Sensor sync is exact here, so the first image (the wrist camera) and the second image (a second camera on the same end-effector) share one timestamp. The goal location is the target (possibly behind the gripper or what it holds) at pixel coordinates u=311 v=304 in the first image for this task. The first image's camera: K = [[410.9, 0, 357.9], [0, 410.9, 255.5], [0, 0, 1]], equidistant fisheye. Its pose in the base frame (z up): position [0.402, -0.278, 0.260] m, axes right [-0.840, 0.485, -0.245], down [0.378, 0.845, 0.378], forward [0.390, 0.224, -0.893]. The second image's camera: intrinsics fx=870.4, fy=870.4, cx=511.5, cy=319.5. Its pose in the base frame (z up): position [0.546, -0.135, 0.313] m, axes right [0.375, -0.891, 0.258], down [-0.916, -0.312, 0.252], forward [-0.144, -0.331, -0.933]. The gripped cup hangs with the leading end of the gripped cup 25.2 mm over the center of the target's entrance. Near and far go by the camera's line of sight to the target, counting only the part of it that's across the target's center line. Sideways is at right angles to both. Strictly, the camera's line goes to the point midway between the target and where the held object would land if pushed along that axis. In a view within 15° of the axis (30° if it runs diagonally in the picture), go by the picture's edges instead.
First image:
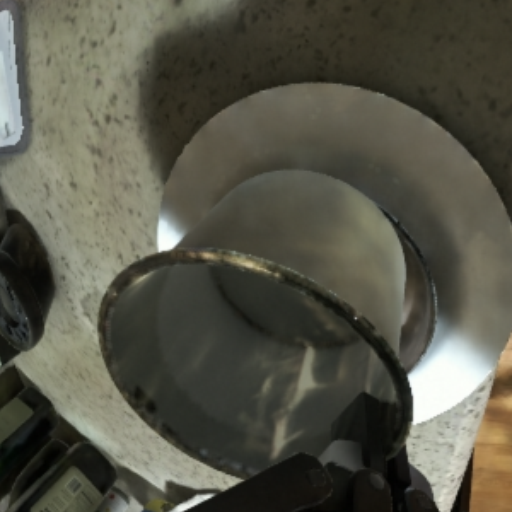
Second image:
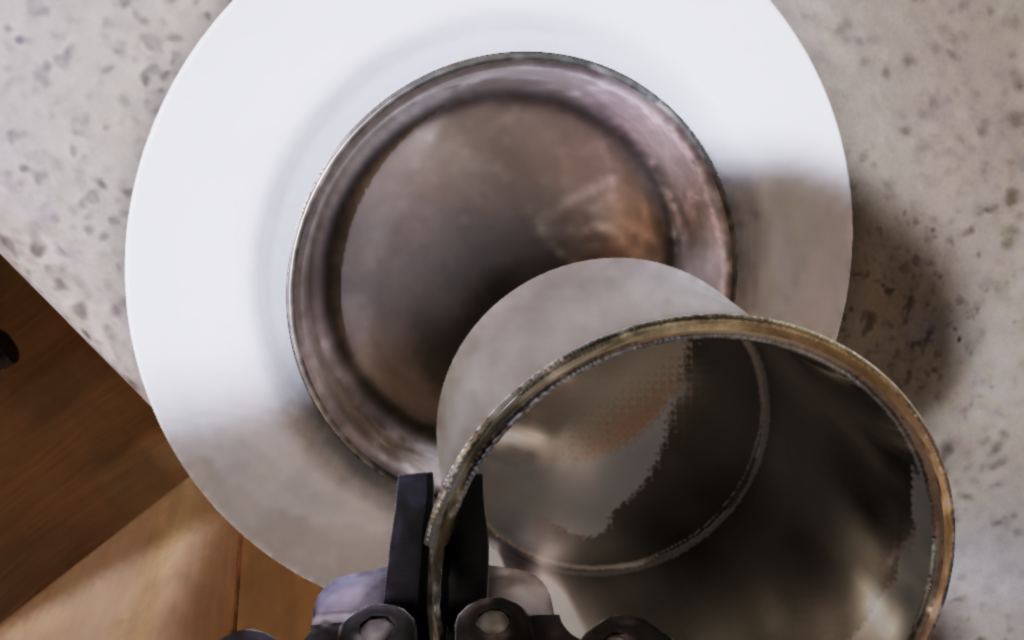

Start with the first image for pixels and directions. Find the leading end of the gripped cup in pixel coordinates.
[301, 268]
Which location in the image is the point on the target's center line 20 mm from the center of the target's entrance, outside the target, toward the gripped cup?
[297, 323]
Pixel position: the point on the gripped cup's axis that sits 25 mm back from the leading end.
[286, 299]
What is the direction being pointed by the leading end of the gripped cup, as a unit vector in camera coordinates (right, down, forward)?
[0.12, -0.48, 0.87]
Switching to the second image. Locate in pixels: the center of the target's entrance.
[528, 296]
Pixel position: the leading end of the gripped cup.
[606, 422]
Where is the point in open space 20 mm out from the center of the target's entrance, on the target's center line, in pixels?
[548, 313]
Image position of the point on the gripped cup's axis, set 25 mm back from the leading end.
[627, 460]
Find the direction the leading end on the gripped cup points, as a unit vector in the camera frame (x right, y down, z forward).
[-0.10, -0.25, 0.96]
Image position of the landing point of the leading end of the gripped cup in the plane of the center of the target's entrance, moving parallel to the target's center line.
[576, 392]
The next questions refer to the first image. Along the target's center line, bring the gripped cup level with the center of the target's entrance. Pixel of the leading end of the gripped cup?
[320, 247]
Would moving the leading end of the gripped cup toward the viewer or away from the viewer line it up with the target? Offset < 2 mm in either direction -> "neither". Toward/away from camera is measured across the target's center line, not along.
away
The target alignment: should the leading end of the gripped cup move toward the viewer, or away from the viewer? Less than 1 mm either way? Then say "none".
away
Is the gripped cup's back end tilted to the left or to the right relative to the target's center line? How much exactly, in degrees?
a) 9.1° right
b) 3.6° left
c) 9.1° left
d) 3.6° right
a
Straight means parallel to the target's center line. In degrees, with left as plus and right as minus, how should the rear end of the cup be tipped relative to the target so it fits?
+9.1°
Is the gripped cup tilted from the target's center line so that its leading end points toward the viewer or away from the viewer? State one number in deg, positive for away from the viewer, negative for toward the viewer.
-0.4
